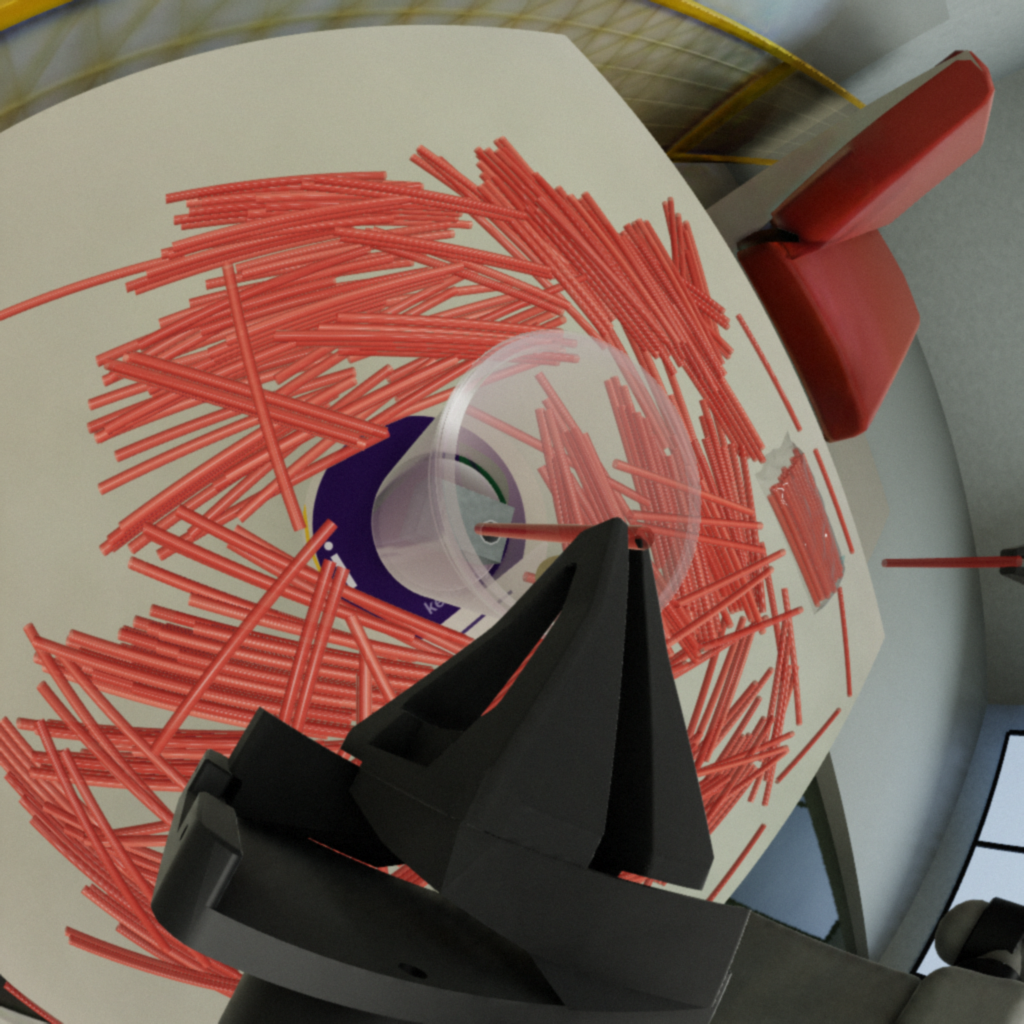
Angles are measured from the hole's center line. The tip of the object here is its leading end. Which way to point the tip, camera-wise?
Toward the camera.

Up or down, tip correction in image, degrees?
Down 4.8°

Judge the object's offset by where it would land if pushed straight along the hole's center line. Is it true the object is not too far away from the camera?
Yes

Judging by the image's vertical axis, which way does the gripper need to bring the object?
Down

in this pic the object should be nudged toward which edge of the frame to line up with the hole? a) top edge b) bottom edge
b

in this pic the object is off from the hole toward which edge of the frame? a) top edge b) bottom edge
a
